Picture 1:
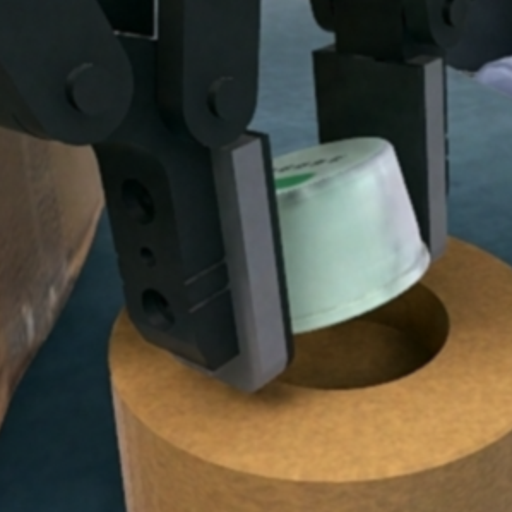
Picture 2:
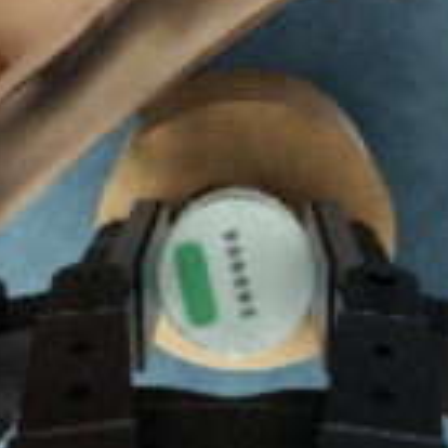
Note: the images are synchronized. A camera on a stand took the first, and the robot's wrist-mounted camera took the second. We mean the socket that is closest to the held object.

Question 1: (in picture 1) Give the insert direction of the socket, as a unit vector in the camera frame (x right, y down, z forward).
[-0.03, 0.91, 0.42]

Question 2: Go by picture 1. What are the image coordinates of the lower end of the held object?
(328, 288)

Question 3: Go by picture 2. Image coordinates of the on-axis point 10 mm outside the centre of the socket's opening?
(246, 267)

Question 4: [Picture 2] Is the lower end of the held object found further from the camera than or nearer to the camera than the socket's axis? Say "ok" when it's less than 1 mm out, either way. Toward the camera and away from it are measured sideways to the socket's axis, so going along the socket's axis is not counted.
ok

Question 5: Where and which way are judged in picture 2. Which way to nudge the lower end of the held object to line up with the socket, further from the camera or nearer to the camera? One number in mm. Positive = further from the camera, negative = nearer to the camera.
0.3

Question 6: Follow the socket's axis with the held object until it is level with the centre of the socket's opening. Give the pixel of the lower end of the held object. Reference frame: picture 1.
(328, 325)

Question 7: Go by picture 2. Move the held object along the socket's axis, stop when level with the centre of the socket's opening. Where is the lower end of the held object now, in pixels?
(236, 244)

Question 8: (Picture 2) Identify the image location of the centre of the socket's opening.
(245, 245)

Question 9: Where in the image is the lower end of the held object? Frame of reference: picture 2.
(236, 259)

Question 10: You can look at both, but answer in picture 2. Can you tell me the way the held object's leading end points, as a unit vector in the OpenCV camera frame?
[0.02, 0.07, 1.00]

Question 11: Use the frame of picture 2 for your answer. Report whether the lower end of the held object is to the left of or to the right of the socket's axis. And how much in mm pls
2.2 mm left

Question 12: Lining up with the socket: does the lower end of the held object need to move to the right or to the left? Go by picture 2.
right

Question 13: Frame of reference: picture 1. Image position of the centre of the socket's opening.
(338, 319)

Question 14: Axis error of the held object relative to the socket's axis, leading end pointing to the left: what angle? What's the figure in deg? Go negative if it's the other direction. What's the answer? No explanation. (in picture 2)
-0.7

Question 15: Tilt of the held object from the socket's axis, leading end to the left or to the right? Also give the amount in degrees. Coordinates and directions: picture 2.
0.7 degrees right

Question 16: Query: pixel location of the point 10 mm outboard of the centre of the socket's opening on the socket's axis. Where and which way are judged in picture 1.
(338, 266)

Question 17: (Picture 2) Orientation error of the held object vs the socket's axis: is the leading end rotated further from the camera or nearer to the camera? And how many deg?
21.0 degrees further

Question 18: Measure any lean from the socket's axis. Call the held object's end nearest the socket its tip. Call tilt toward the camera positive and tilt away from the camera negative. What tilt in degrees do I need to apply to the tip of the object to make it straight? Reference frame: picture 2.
+21.0°

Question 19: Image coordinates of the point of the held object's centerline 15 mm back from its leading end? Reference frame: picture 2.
(235, 271)

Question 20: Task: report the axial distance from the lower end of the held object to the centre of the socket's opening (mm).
7.0
